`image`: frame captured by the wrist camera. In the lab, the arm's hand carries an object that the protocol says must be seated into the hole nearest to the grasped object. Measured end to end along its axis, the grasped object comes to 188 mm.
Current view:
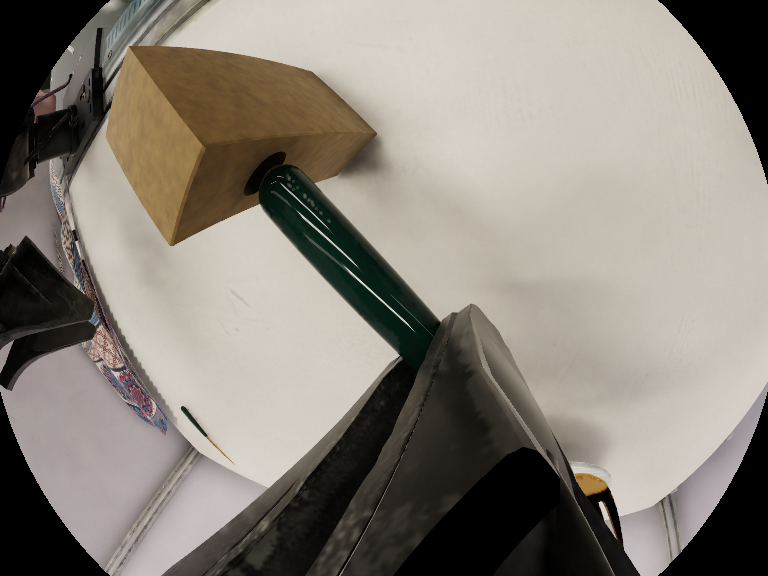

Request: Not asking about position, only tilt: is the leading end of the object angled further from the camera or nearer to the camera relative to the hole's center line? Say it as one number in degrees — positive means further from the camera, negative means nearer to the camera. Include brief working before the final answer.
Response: If it were straight, the object would be seen about 68° from end-on
It's seen about 56° from end-on
Its rear end leans 68 - 56 = 12° nearer to the camera, so its leading end points further from the camera
Final answer: +12

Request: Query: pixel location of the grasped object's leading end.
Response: x=269, y=176

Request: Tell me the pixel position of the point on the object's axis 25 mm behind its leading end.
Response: x=331, y=245

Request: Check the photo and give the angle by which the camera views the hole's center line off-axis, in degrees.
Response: 67

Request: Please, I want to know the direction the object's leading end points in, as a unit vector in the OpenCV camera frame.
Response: [-0.68, -0.73, 0.01]

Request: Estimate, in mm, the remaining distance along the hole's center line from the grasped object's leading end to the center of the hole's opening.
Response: 1.7 mm

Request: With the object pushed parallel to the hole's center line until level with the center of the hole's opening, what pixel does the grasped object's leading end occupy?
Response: x=265, y=172

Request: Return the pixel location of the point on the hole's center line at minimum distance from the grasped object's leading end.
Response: x=268, y=178
